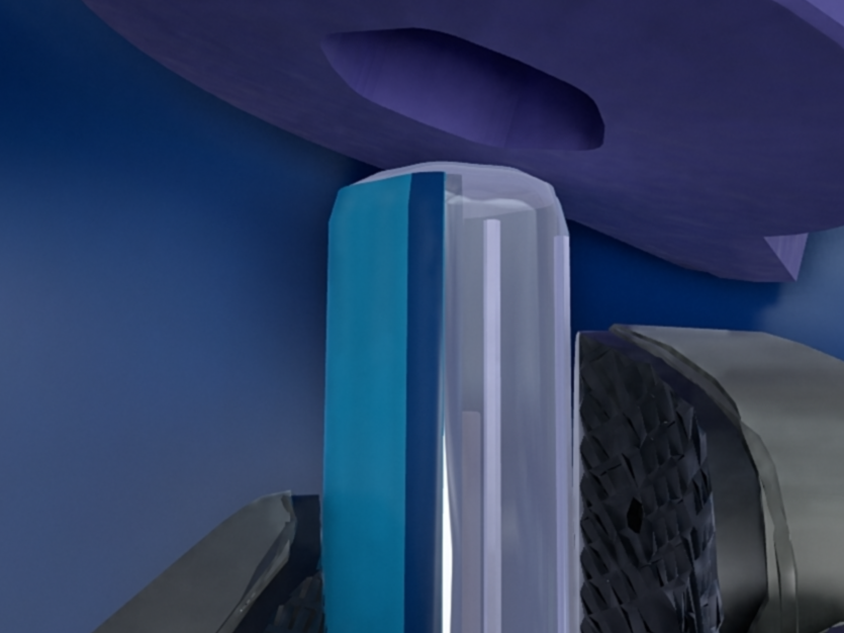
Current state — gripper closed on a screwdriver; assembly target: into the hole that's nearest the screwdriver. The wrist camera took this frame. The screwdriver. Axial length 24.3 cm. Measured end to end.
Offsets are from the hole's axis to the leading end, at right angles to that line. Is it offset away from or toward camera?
Away
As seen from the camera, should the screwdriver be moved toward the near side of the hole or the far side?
near
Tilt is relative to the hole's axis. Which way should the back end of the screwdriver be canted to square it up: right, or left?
It should be canted left.
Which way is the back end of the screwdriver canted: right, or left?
It's canted right.
